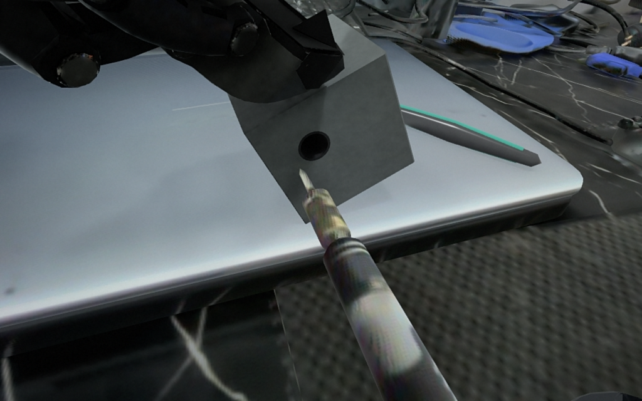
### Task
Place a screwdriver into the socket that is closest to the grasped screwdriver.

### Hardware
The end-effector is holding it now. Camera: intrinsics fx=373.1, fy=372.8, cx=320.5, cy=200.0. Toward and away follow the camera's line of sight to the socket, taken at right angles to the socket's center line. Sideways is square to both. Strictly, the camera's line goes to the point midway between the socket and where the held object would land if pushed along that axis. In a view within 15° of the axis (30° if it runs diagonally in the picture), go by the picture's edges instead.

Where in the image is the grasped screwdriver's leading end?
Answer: [299, 168]
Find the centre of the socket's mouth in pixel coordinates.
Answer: [314, 146]
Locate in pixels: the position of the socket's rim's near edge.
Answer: [308, 136]
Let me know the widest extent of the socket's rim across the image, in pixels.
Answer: 29 px
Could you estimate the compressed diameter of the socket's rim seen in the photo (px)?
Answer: 23 px
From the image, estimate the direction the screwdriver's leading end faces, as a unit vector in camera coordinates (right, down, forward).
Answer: [-0.33, -0.63, 0.70]
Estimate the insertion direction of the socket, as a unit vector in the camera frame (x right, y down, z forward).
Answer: [-0.35, -0.61, 0.71]
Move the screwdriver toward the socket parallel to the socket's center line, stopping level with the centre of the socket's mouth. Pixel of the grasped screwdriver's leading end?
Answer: [296, 162]
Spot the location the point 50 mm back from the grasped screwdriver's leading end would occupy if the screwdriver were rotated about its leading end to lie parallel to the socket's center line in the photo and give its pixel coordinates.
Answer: [353, 265]
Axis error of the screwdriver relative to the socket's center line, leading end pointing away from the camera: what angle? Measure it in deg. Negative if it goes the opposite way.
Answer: -1
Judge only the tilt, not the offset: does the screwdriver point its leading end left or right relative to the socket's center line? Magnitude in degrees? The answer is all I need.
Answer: Right, 1 degree
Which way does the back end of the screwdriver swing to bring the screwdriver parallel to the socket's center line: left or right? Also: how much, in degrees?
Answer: Right, 1 degree
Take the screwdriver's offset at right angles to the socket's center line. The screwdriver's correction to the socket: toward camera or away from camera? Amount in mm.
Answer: Toward camera, 2.4 mm.
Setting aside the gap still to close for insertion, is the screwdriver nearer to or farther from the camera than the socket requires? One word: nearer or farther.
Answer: farther
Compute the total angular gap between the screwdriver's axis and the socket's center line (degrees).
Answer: 1 degree
